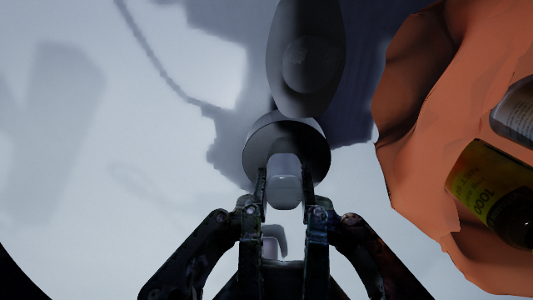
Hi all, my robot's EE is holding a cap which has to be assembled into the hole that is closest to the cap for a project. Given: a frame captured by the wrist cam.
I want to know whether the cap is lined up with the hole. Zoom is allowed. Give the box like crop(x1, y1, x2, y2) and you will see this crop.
crop(230, 100, 340, 210)
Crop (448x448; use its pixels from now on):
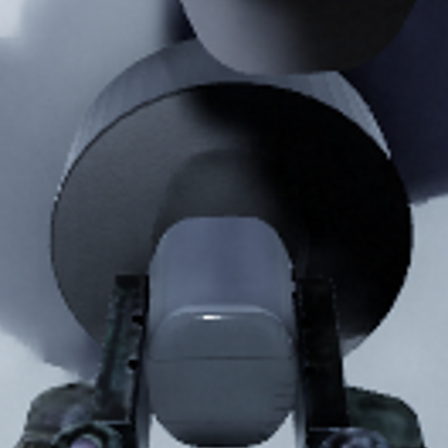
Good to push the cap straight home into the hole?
No. Swing the cap's rear end 16.8° to the near side, pivoting on its leading end. Shift the cap 2 mm right and 4 mm to the near side. Then push it straight in.
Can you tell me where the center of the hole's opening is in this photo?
[229, 253]
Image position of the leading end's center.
[220, 294]
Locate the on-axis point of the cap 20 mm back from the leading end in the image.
[221, 378]
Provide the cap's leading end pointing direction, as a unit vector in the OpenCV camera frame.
[0.05, -0.71, 0.70]
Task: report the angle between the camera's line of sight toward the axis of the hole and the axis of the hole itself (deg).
32.0°
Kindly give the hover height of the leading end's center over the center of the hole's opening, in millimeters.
10 mm
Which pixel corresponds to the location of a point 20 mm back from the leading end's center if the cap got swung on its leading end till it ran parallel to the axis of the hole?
[222, 357]
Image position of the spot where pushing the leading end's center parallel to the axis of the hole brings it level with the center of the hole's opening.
[219, 269]
